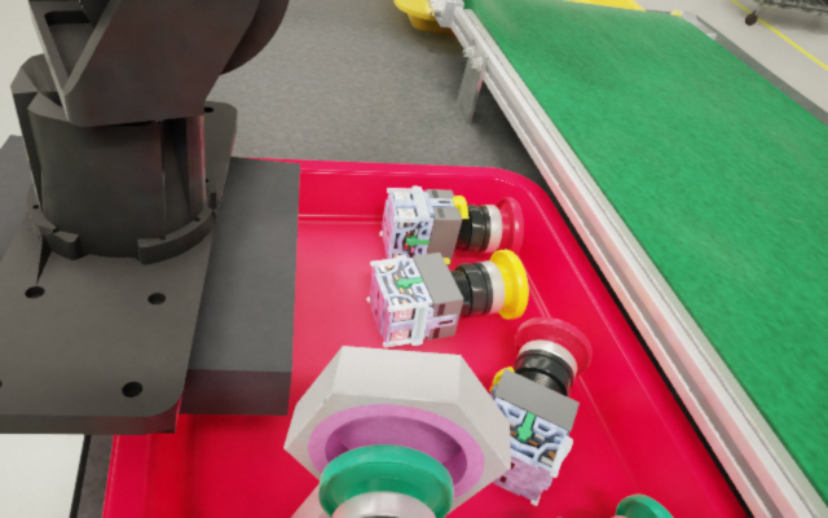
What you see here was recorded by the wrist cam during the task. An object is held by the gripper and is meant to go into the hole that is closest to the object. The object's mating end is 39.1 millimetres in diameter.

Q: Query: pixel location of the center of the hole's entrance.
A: [395, 459]
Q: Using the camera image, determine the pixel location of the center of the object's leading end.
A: [387, 476]
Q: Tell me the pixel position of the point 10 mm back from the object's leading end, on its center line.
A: [385, 507]
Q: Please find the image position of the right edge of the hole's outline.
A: [466, 469]
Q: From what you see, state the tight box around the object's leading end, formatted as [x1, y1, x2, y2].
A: [327, 439, 446, 508]
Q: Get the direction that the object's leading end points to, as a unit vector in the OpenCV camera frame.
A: [0.02, -0.62, 0.79]
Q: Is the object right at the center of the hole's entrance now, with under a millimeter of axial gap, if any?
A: yes
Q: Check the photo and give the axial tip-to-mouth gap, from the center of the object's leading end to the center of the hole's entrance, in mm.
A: 0.8 mm
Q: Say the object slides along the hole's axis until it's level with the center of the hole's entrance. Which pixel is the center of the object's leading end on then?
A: [387, 473]
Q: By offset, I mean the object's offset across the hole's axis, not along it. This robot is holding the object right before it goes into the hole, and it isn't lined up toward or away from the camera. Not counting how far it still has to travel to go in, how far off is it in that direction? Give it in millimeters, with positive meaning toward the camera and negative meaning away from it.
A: -8.0 mm
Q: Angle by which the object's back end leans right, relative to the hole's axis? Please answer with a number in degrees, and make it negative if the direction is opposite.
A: 4
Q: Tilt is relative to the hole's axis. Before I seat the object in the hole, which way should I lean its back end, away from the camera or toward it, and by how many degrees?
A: Away from the camera, by 2 degrees.
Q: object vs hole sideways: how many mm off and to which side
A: 1.8 mm, left
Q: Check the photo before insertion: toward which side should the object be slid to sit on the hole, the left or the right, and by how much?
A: The right, 1.8 mm
